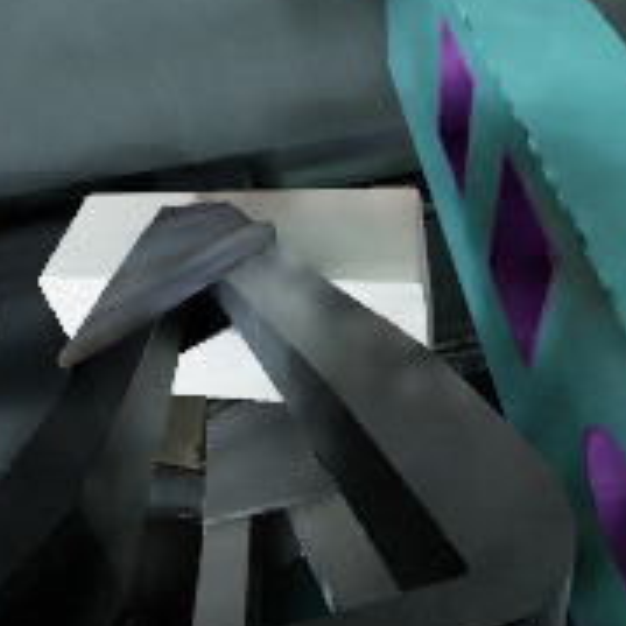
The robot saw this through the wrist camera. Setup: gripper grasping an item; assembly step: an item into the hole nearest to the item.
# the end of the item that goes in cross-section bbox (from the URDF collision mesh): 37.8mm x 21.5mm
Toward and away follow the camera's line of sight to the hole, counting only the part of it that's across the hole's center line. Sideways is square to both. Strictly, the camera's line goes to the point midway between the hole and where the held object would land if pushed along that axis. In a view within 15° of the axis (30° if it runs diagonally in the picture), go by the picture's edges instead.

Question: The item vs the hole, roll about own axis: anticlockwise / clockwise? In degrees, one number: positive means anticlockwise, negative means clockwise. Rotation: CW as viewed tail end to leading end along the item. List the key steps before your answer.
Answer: Across its leading end, its midline runs from (429, 256) to (434, 355)
Matched to the hole, that would run from (429, 251) to (434, 360)
So it's rolled about 8° anticlockwise
Answer: 8

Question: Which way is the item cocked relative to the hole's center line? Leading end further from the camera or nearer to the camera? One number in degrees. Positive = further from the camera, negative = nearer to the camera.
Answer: -9

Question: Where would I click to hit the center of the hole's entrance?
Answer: (516, 262)

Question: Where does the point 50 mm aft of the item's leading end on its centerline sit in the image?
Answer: (182, 293)

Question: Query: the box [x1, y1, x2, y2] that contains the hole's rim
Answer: [488, 152, 556, 366]

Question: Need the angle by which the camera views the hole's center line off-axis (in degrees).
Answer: 74°

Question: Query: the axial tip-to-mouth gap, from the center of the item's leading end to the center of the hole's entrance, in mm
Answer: 17.5 mm

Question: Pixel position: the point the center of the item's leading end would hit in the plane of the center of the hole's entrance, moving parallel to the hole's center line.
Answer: (523, 288)

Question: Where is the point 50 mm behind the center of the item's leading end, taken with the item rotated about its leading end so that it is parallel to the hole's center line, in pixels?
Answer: (170, 340)
